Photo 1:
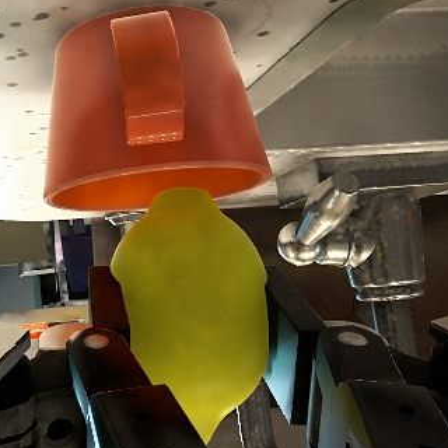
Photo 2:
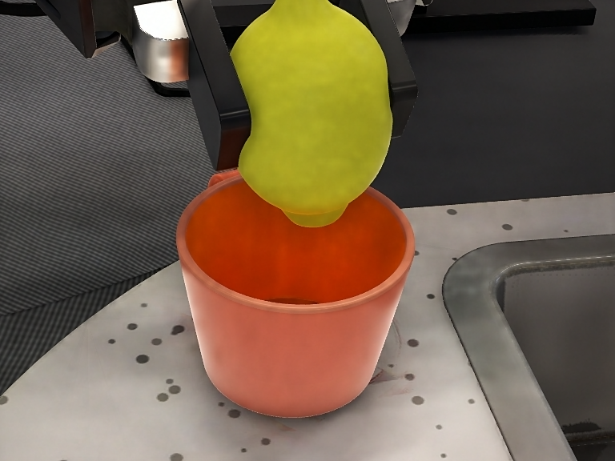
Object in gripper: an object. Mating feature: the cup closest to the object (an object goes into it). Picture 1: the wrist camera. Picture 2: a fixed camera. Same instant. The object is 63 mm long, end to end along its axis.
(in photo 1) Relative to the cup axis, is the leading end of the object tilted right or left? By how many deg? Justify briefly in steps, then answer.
Leading end at [182, 189]
50 mm back along its center line: [190, 395]
If it were straight, that would be at [206, 393]
The difference has a component of 15.9 px left
At about 4.3 px/mm, that's 15.9 / 4.3 = 3.7 mm
Its rear end leans asin(3.7 / 50) = 4° that way, so its leading end points right
So: Right, 4°

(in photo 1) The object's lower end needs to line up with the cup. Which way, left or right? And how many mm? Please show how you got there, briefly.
Leading end at [182, 189], cup at [155, 192]
Gap along the axis ≈ 0.4 mm
Pushed straight in, it lands at [182, 187]
Its miss has a component of 26.9 px right
Scale that way ≈ 3.96 px/mm
Offset = 26.9 / 3.96 = 6.8 mm
So: Left, 6.8 mm

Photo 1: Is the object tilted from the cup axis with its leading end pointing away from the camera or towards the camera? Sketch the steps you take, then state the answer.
If it were straight, the object would be seen about 80° from end-on
It's seen about 75° from end-on
Its rear end leans 80 - 75 = 5° towards the camera, so its leading end points away from the camera
So: Away

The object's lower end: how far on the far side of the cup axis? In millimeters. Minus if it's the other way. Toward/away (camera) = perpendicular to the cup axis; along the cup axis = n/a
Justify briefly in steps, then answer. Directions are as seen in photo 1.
Photo 1: leading end at [182, 189], cup at [155, 192]
Photo 2: leading end at [315, 218], cup at [296, 232]
Let g be the gap along the axis, d the offset away from photo 1's camera, and s the offset to the right in photo 1
s ≈ 6.8 mm
In photo 1 it looks -0.1 mm out along the axis: 0.99 g + 0.17 d = -0.1
In photo 2 it looks 3.6 mm out along the axis: 0.81 g - 0.52 d + 0.29 s = 3.6
Solving: g = 0.3 mm, d = -2.6 mm
So: -2.6
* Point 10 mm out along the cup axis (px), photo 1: [159, 230]
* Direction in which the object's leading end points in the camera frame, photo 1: [0.01, -0.97, 0.26]
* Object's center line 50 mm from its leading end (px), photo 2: [303, 30]
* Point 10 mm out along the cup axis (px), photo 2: [298, 198]
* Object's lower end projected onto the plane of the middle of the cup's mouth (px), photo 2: [315, 219]

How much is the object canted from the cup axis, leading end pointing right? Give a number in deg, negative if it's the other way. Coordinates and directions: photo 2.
6
